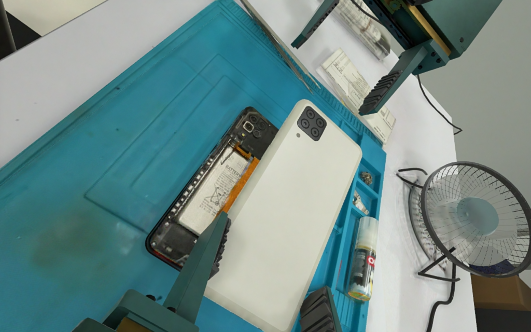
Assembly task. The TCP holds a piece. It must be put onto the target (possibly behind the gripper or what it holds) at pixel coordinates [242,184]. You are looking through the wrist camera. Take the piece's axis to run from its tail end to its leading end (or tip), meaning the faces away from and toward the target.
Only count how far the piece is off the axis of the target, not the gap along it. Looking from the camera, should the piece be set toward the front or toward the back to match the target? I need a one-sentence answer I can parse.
It should be set toward the front.
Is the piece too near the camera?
No
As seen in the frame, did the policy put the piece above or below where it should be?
Below
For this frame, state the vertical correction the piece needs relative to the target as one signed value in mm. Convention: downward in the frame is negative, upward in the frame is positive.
+31.0 mm
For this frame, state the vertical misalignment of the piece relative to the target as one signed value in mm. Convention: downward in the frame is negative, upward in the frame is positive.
-31.0 mm
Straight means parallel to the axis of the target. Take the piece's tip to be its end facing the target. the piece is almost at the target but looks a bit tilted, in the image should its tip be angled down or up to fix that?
its tip should be angled down.
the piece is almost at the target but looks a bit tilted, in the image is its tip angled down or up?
its tip is angled up.
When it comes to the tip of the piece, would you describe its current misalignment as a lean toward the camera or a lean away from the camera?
Away
